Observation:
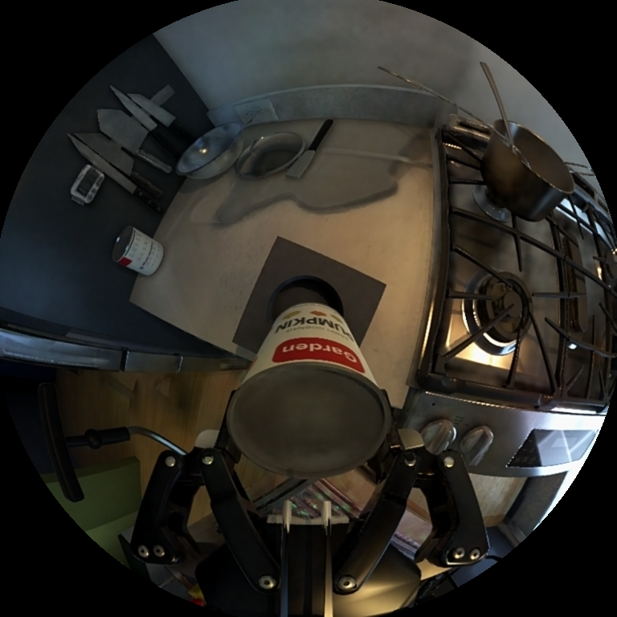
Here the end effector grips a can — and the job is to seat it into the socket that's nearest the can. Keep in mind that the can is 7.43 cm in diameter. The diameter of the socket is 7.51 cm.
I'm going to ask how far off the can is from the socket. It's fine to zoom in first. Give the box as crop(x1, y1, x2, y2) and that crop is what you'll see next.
crop(170, 190, 460, 480)
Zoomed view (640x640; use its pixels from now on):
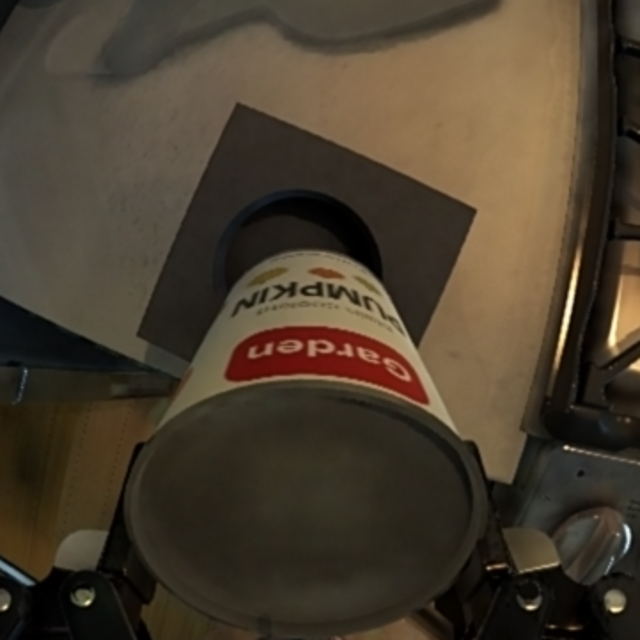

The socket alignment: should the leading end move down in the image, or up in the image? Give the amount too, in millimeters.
24 mm up

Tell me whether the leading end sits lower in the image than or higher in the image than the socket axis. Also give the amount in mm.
24 mm lower

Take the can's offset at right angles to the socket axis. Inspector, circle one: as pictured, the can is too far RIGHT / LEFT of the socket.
Right

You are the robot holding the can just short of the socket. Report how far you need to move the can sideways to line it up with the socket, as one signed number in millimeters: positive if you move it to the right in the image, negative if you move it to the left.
-5 mm

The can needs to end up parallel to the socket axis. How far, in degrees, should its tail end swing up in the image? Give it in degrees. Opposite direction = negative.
12

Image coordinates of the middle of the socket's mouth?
[297, 275]

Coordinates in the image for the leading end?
[308, 336]

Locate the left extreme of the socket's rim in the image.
[212, 274]

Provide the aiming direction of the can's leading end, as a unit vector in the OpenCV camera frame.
[0.01, -0.23, 0.97]

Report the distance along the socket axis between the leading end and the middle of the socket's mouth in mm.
Hard to tell when looking along the axis: probably 2 to 24 mm. A look from the side would settle it.

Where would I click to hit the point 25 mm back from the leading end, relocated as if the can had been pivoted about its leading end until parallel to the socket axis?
[308, 349]

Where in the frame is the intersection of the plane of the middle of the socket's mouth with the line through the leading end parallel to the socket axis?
[307, 330]
